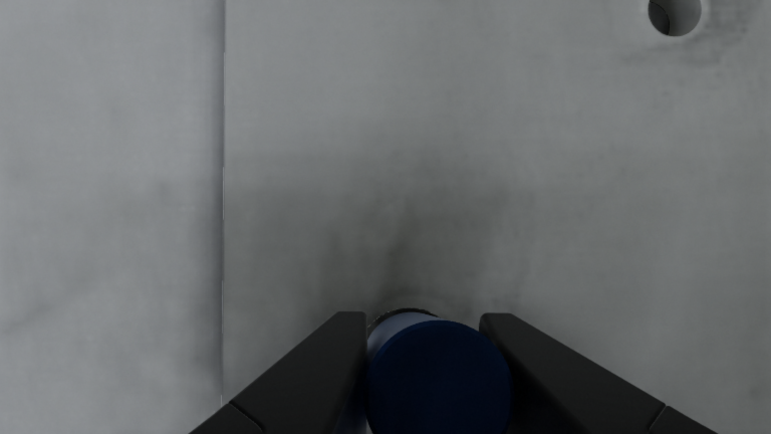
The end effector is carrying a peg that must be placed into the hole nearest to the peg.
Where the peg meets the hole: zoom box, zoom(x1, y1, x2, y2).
zoom(280, 204, 510, 434)
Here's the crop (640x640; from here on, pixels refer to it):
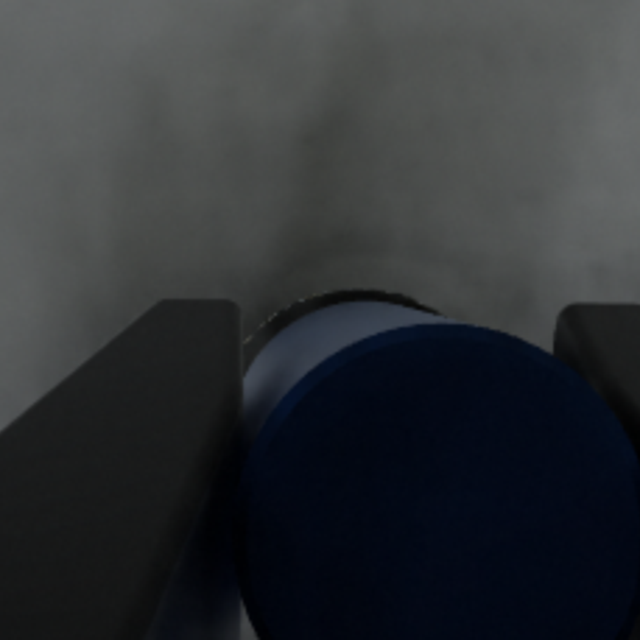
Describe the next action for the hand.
Swing the peg's back end 7° down in the image, pivoting on its leading end. Then slide it straight in.
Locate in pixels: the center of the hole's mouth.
[358, 433]
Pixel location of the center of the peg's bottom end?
[365, 436]
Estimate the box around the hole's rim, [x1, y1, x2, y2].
[214, 290, 501, 576]
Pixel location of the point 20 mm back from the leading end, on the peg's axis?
[389, 467]
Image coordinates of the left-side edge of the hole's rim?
[212, 435]
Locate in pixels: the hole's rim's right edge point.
[502, 432]
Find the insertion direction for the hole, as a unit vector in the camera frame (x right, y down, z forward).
[-0.05, -0.03, 1.00]
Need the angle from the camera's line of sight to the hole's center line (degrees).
12
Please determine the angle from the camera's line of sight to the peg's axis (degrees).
6
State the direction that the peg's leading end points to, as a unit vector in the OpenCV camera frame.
[-0.03, 0.10, 0.99]
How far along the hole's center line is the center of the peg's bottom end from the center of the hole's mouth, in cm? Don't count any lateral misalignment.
Can't tell exactly when looking along the axis: about 0.00 to 1.00 cm. A side view would settle it.
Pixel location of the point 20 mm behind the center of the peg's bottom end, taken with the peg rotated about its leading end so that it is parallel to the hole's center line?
[396, 517]
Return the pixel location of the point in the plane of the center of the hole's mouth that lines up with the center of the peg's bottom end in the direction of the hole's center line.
[362, 430]
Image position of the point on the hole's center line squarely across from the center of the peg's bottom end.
[360, 440]
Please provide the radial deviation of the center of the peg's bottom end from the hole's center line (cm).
0.04
